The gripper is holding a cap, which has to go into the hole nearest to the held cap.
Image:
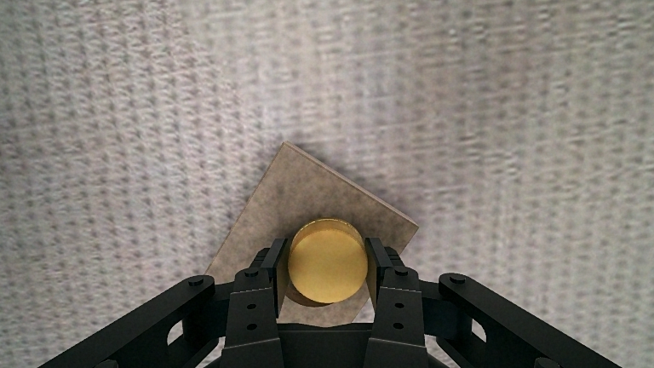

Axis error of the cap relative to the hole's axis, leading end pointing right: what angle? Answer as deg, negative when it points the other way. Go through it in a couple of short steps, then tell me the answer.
Leading end at [327, 252]
10 mm back along its center line: [327, 260]
If it were straight, that would be at [327, 260]
The difference has a component of 0.2 px right
At about 1.97 px/mm, that's 0.2 / 1.97 = 0.1 mm
Its back end leans asin(0.1 / 10) = 1° that way, so its leading end points left
Answer: -1
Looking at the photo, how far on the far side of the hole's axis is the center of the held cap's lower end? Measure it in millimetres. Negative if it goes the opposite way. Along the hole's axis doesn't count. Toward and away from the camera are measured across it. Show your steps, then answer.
Leading end at [327, 252], hole at [314, 269]
Gap along the axis ≈ 2.8 mm
Pushed straight in, it lands at [327, 250]
Its miss has a component of 19.8 px to the near side
Scale that way ≈ 1.71 px/mm
Offset = 19.8 / 1.71 = 11.6 mm
Answer: -11.6
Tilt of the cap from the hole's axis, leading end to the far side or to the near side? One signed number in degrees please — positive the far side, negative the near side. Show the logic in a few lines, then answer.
If it were straight, the cap would be seen about 23° from end-on
It's seen about 24° from end-on
Its back end leans 24 - 23 = 1° to the far side, so its leading end points to the near side
Answer: -1
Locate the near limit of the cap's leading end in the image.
[329, 216]
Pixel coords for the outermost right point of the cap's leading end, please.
[364, 253]
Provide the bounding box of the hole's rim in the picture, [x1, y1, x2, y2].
[273, 230, 355, 307]
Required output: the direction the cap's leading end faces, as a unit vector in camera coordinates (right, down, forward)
[-0.01, -0.19, 0.98]
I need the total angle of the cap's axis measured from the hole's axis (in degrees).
1°
